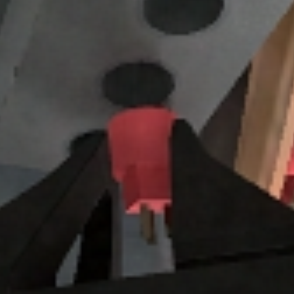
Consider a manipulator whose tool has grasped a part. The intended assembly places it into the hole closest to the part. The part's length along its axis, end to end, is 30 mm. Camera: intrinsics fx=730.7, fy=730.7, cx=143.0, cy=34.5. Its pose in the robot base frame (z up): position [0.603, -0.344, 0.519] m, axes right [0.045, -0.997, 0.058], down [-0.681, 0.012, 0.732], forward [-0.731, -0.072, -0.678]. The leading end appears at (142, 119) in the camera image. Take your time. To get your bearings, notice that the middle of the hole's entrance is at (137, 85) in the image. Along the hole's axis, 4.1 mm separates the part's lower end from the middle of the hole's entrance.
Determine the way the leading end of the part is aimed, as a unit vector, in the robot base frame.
[0.26, 0.06, -0.96]
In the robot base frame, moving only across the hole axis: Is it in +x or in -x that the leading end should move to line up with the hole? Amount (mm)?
+x, 8.0 mm
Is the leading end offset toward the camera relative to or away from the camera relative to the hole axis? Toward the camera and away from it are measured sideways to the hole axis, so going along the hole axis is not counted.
Away
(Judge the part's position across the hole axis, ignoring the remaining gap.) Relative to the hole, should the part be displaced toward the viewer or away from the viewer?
Toward the viewer
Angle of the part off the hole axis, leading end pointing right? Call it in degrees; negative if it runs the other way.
-2
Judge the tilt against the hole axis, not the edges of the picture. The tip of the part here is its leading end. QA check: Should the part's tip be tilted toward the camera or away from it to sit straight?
The tip should be tilted 15° away from the camera.
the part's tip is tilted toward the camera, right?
yes
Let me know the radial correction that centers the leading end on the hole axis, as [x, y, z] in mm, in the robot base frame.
[8.0, 1.3, 0.0]
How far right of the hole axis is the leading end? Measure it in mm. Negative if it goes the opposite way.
0.6
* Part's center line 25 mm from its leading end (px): (153, 221)
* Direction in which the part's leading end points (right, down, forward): [-0.10, -0.88, 0.46]
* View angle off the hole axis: 51 deg
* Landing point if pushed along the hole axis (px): (141, 105)
